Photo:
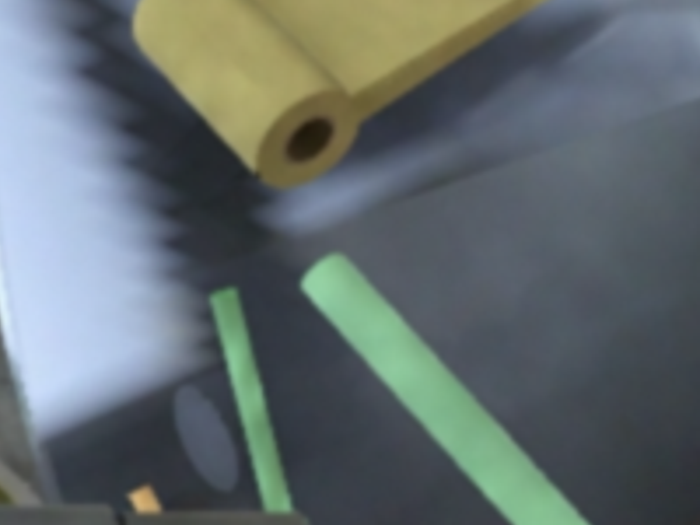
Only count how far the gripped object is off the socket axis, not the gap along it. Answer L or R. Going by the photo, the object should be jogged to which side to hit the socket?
R

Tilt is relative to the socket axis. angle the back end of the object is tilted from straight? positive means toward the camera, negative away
-8°

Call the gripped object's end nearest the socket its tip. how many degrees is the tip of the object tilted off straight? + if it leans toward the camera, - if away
+8°
